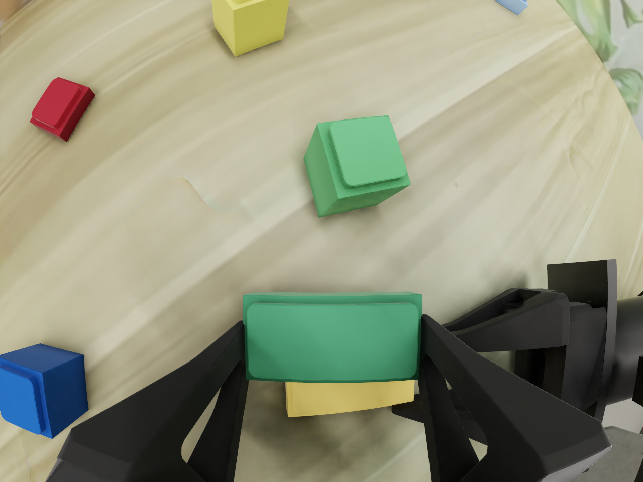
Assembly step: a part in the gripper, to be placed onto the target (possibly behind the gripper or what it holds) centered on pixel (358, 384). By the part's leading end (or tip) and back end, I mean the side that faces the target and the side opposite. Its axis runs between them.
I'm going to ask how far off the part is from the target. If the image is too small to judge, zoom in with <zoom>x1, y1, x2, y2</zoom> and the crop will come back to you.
<zoom>120, 142, 460, 482</zoom>
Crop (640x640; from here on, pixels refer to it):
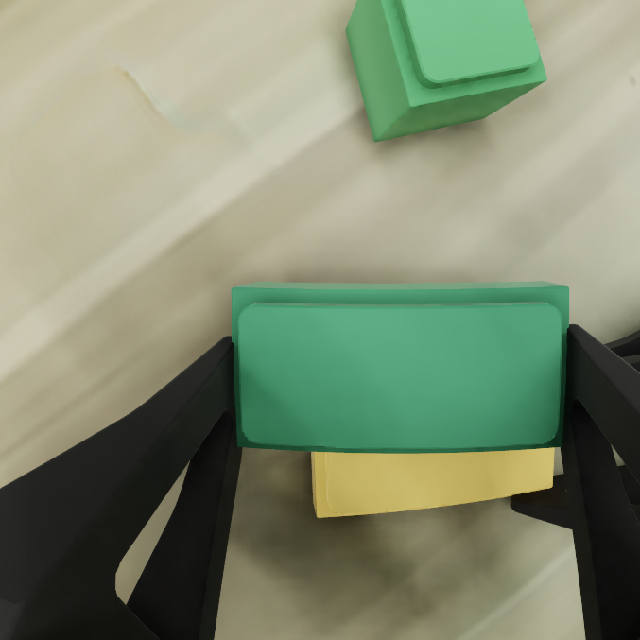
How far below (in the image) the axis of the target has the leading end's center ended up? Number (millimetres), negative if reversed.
-27.8
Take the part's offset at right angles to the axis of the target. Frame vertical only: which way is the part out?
Toward the top
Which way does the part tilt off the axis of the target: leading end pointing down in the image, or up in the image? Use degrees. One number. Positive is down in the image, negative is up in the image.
-0.7
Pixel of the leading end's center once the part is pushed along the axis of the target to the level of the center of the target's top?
(391, 349)
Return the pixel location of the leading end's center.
(400, 355)
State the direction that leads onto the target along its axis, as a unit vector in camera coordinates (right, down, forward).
[-0.20, 0.11, 0.97]
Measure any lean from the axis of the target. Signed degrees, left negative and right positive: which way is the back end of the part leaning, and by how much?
-13.3°
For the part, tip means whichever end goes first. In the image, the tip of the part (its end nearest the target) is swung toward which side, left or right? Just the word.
right
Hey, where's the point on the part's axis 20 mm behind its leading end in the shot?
(400, 375)
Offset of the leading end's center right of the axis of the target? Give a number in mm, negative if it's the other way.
-14.0
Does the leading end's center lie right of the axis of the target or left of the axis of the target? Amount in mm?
left, 14.0 mm
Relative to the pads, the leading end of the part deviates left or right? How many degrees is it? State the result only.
right, 0.2°
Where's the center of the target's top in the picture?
(448, 456)
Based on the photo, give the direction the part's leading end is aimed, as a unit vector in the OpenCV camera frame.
[0.04, 0.10, 0.99]
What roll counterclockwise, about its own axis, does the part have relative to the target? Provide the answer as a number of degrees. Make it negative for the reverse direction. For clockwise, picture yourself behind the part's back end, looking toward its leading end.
-0.5
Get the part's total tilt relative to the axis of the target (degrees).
13.4°
